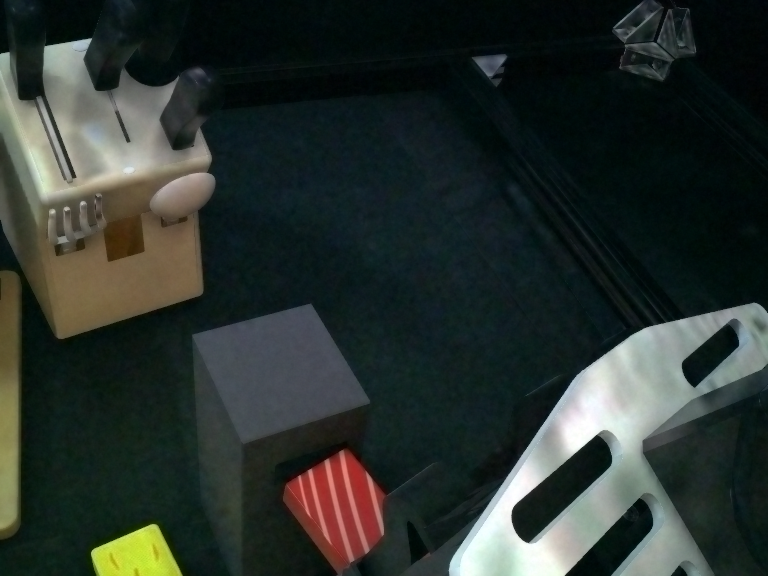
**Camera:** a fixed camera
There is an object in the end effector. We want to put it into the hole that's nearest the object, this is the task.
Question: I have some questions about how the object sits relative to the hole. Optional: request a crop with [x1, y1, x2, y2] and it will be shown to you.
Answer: [230, 420, 380, 570]
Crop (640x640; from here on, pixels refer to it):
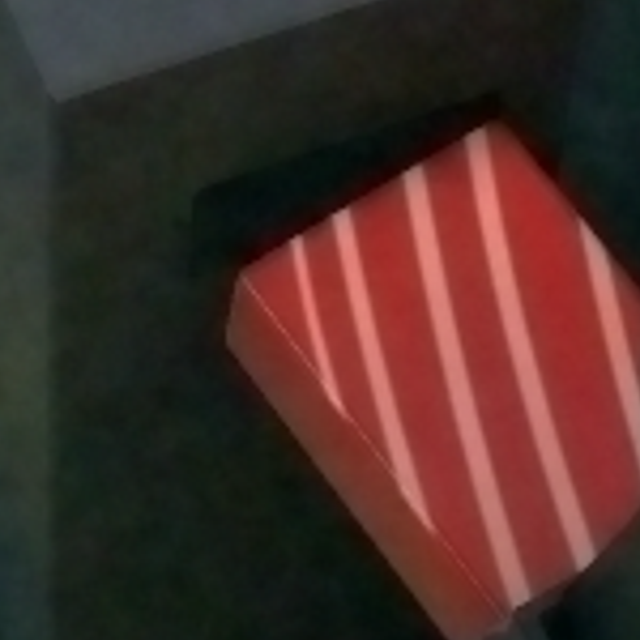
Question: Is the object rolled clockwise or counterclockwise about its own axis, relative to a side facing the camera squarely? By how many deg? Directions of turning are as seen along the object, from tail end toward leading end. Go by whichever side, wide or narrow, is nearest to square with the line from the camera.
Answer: 23 deg clockwise
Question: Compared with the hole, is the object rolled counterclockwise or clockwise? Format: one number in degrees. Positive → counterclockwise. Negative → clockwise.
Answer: 0
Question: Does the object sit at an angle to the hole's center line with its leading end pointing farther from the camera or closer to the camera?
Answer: closer
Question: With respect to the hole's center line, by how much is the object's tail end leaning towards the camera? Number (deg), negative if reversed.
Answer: -10
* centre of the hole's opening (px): (346, 183)
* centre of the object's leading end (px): (360, 224)
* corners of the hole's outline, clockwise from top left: (192, 191), (502, 87), (490, 177), (188, 281)
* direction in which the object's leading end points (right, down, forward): [-0.61, -0.66, 0.44]
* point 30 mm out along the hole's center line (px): (510, 502)
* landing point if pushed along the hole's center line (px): (340, 185)
